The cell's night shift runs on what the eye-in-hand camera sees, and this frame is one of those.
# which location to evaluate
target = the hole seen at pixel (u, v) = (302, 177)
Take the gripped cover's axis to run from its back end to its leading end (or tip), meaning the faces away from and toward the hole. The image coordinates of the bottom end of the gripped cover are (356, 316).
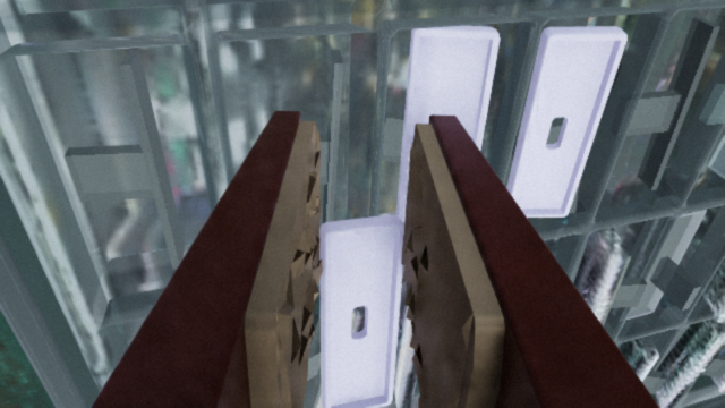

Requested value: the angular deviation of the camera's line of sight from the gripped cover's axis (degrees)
42 degrees
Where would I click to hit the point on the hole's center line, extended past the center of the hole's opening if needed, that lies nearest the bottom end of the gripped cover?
(317, 218)
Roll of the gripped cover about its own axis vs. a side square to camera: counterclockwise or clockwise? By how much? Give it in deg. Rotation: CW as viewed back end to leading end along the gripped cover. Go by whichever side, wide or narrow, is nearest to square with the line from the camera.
Clockwise, 20 degrees
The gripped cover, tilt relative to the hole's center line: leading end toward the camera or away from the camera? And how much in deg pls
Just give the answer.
Away, 9 degrees
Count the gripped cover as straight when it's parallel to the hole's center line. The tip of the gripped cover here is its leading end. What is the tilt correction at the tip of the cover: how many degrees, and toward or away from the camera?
9° toward the camera
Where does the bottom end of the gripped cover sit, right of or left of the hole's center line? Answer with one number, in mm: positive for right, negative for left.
0.2
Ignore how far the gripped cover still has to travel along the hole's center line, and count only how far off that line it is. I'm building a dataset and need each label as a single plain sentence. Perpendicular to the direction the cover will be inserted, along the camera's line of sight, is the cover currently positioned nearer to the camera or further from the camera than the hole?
It is positioned further from the camera.
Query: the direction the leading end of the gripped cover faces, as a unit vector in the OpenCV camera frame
[-0.28, -0.44, 0.85]
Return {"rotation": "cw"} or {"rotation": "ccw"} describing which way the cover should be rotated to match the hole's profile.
{"rotation": "ccw"}
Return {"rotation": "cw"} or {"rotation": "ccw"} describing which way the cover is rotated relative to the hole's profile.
{"rotation": "cw"}
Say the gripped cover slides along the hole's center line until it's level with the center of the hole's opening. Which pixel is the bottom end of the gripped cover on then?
(340, 274)
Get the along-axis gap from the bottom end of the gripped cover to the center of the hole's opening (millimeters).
9.9 mm
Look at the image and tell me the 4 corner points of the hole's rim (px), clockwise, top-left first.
(206, 43), (378, 31), (366, 267), (243, 291)
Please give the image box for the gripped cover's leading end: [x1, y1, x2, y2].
[318, 212, 399, 405]
